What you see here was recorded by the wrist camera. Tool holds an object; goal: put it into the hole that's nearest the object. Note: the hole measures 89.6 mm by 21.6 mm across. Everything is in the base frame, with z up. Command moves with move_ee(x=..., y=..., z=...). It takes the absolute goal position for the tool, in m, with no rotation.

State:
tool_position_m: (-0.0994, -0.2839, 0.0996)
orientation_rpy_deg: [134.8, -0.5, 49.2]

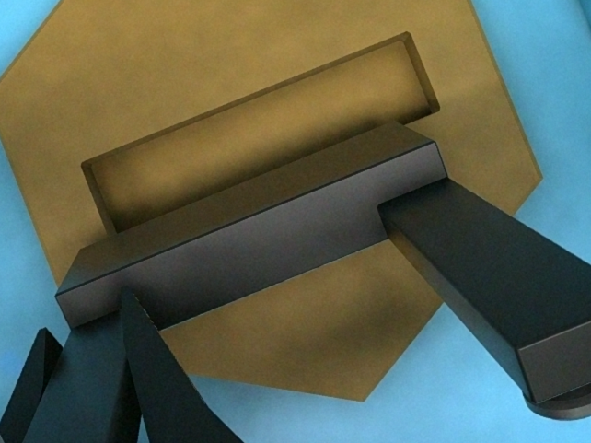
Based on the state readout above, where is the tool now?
(-0.0994, -0.2839, 0.0996)

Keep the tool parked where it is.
move_ee(x=-0.0994, y=-0.2839, z=0.0996)
